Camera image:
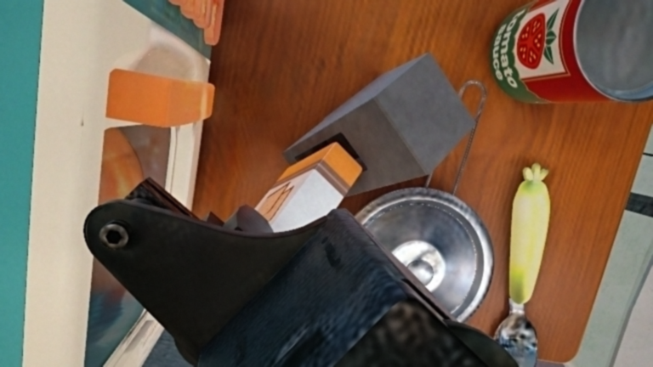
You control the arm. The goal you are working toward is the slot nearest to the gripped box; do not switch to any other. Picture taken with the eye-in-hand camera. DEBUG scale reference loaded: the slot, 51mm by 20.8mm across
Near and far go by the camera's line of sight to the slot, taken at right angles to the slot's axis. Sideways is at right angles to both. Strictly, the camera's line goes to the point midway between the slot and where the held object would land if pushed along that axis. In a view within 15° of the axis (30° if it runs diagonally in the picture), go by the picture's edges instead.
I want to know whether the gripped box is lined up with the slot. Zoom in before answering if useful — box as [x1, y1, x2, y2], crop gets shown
[180, 70, 410, 300]
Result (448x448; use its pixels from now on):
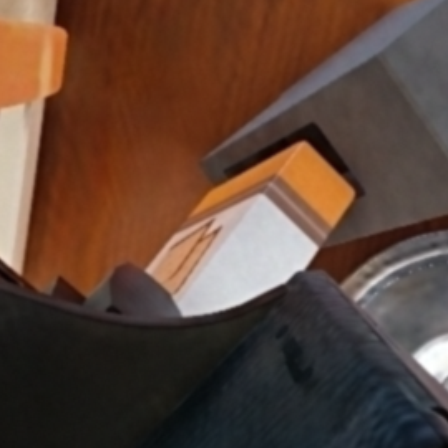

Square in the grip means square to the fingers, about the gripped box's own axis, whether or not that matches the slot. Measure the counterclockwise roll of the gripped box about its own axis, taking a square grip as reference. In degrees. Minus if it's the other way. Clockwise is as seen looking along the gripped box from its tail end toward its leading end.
0

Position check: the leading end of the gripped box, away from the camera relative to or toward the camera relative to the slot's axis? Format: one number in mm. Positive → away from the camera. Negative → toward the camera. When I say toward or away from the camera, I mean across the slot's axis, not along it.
-5.6

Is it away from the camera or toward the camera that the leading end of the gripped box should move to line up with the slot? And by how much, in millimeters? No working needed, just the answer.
away, 5.6 mm

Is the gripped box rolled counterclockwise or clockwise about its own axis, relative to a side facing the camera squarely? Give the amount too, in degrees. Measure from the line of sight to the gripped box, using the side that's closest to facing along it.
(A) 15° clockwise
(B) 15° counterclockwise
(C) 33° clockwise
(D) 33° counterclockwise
A

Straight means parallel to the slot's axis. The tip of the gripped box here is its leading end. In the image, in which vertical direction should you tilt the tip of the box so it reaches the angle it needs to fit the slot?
Down
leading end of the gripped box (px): (279, 189)
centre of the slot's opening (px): (287, 181)
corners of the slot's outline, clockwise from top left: (222, 171), (314, 120), (367, 194), (266, 229)
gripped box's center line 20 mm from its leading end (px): (233, 249)
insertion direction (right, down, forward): [0.66, -0.59, 0.47]
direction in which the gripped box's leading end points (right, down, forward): [0.52, -0.71, 0.48]
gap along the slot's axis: 6.5 mm
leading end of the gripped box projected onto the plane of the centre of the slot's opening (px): (296, 174)
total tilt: 10°
